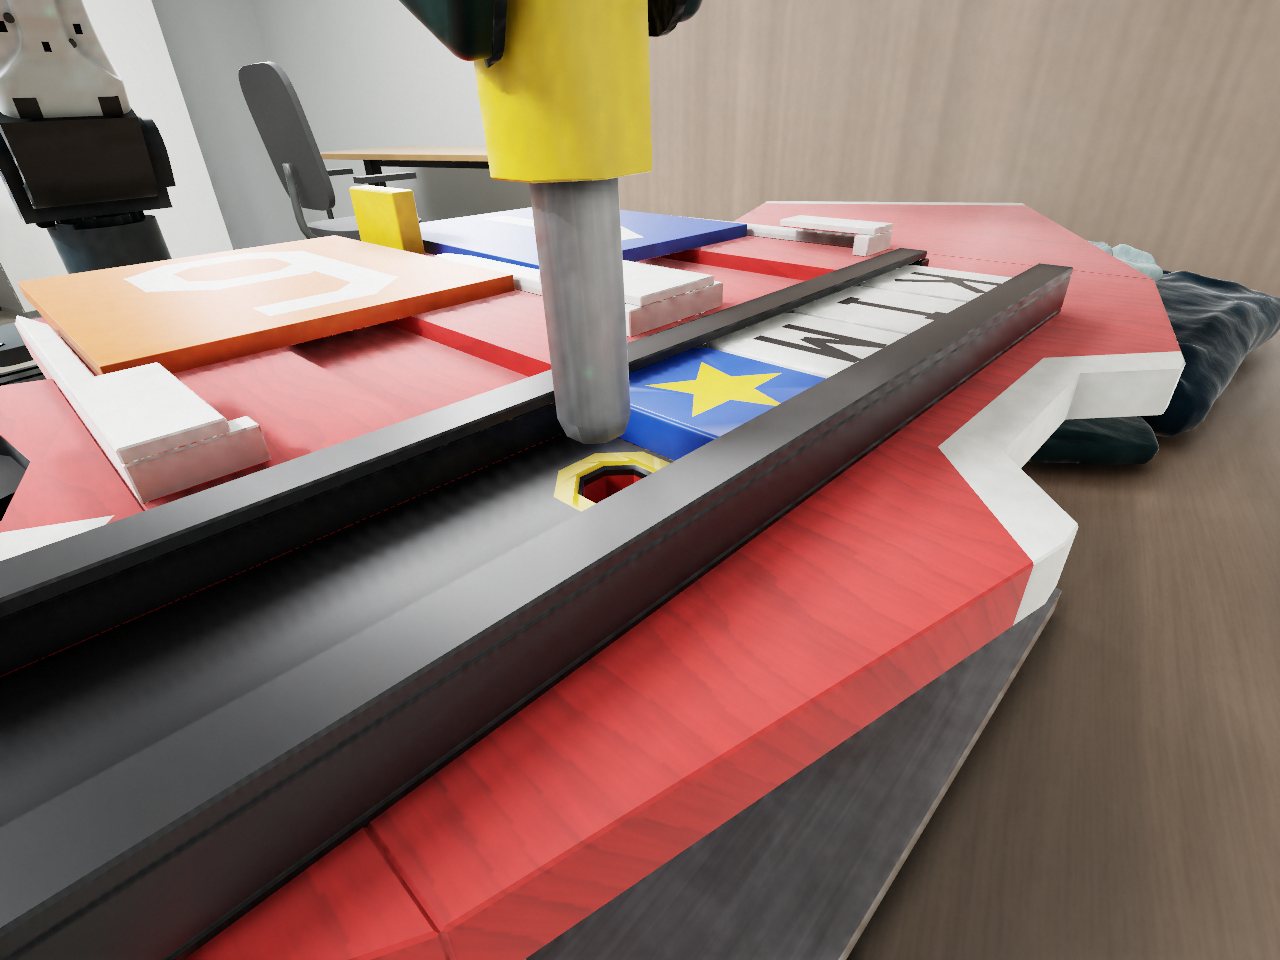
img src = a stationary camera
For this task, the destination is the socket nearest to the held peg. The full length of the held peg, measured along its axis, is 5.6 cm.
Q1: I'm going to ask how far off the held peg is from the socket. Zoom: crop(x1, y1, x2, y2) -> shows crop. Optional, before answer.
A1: crop(280, 90, 880, 690)
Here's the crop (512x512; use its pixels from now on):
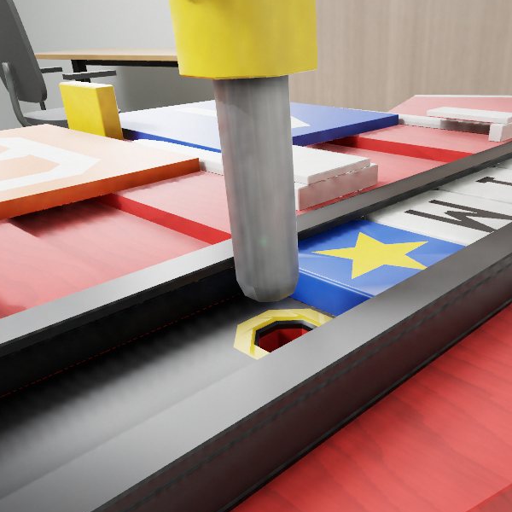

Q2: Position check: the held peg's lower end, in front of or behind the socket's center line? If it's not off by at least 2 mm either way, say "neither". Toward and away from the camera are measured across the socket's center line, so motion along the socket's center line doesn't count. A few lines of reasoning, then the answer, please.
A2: Bottom at [269, 291], socket at [288, 333]
Gap along the axis ≈ 11.0 mm
Pushed straight in, it lands at [274, 353]
Its miss has a component of 18.8 px toward the viewer
Scale that way ≈ 3.13 px/mm
Offset = 18.8 / 3.13 = 6.0 mm
Answer: In front

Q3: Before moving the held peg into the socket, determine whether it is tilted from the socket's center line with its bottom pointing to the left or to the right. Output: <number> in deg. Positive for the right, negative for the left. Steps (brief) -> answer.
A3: Bottom at [269, 291]
30 mm back along its center line: [250, 70]
If it were straight, that would be at [254, 69]
The difference has a component of 3.9 px to the left
At about 8.24 px/mm, that's 3.9 / 8.24 = 0.5 mm
Its tail end leans asin(0.5 / 30) = 1° that way, so its bottom points to the right
Answer: 1

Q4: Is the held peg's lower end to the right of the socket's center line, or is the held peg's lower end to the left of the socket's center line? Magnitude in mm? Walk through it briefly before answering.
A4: Bottom at [269, 291], socket at [288, 333]
Gap along the axis ≈ 11.0 mm
Pushed straight in, it lands at [274, 353]
Its miss has a component of 15.7 px to the left
Scale that way ≈ 6.1 px/mm
Offset = 15.7 / 6.1 = 2.6 mm
Answer: Left, 2.6 mm

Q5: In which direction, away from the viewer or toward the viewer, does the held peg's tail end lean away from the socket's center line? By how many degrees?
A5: Toward, 1°

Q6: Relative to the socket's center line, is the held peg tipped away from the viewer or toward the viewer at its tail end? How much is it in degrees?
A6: Toward, 1°
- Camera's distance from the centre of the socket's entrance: 9.3 cm
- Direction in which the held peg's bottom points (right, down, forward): [0.04, 0.85, 0.52]
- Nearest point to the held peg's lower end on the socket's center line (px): [285, 274]
